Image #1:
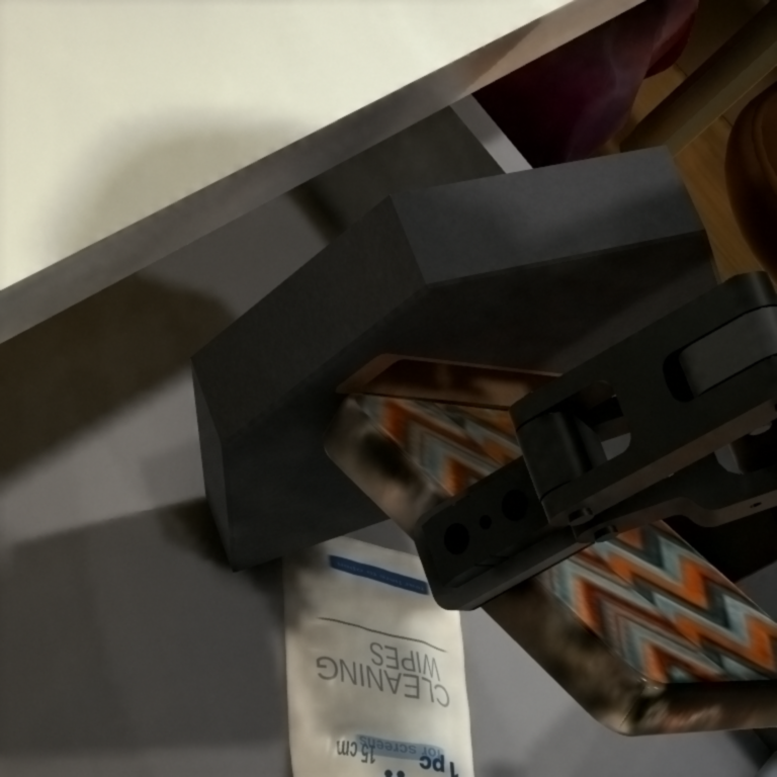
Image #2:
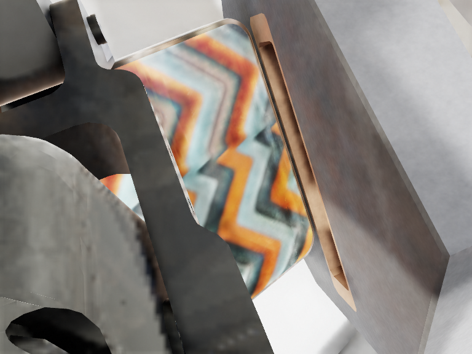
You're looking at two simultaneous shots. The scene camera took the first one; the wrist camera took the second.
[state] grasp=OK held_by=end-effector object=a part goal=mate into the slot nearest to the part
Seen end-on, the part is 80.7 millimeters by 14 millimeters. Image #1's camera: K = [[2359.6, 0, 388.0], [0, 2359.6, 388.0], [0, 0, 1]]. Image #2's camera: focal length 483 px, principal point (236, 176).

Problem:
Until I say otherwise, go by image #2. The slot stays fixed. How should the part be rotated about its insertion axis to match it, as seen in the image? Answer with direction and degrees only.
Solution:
counterclockwise 2 degrees
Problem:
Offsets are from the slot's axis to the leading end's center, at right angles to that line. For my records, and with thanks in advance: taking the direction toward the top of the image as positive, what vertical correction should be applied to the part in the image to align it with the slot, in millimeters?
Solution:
-13.7 mm
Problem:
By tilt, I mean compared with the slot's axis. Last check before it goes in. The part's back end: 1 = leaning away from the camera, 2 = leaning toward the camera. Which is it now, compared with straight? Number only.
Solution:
2
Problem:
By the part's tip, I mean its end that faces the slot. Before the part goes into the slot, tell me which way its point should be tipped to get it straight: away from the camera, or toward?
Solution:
Toward
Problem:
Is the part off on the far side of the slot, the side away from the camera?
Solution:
Yes
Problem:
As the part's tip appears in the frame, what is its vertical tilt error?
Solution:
Tip tilted up
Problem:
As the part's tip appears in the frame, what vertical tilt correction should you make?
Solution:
Tip tilted down
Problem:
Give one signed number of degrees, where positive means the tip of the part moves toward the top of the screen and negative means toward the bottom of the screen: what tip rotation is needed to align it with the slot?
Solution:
-9
